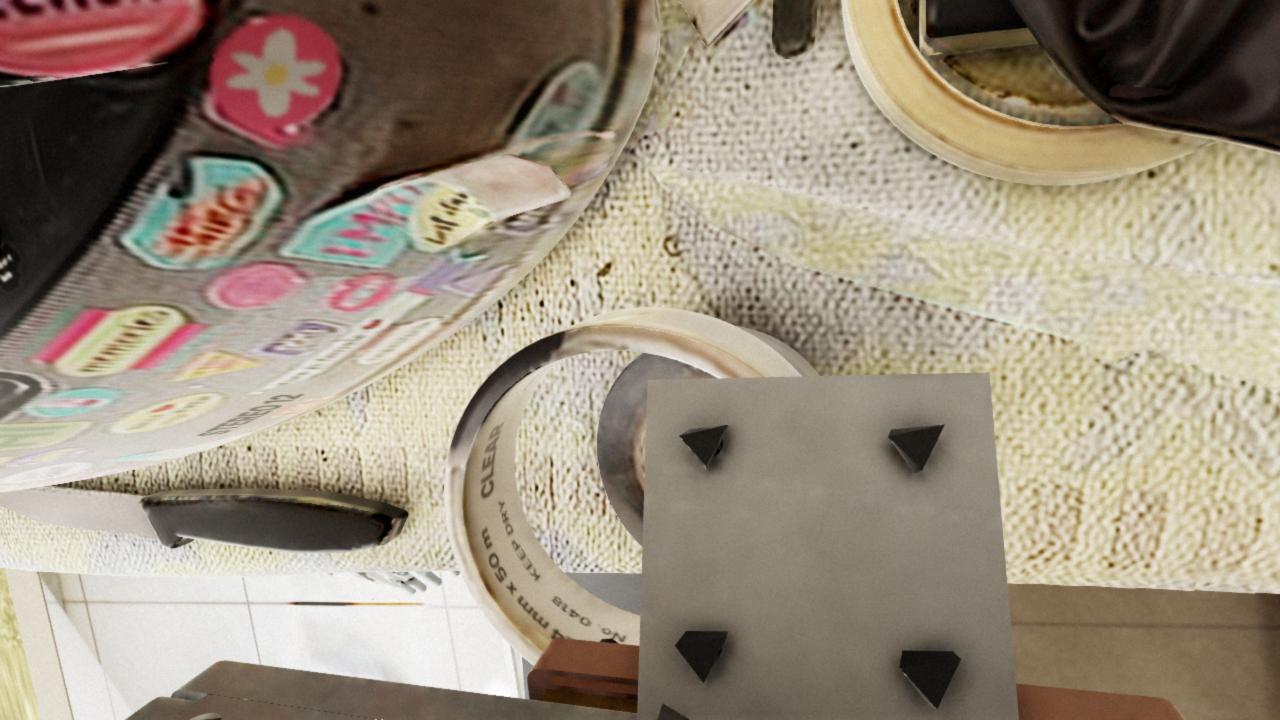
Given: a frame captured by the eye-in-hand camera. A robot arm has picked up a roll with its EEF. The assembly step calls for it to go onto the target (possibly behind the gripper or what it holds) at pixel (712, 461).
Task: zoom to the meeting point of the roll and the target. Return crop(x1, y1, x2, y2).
crop(490, 190, 1020, 720)
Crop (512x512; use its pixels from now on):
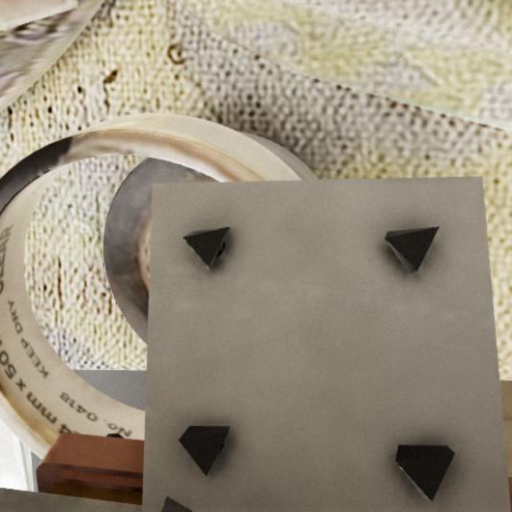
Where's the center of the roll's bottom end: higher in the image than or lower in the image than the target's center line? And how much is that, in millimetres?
2.2 mm lower
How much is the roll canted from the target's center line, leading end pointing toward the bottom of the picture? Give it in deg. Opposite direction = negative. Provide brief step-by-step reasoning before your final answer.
Leading end at [160, 278]
20 mm back along its center line: [141, 307]
If it were straight, that would be at [139, 303]
The difference has a component of 4.1 px toward the bottom of the picture
At about 3.93 px/mm, that's 4.1 / 3.93 = 1.0 mm
Its back end leans asin(1.0 / 20) = 3° that way, so its leading end points toward the top of the picture
Answer: -3
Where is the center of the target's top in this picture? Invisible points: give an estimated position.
[214, 262]
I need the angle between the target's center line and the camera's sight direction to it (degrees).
19
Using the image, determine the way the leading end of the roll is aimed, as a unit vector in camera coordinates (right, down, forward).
[0.27, -0.18, 0.95]
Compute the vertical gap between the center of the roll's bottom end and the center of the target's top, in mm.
12.0
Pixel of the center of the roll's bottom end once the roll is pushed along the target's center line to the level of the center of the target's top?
[171, 265]
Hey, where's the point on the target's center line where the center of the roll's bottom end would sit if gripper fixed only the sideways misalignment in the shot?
[206, 274]
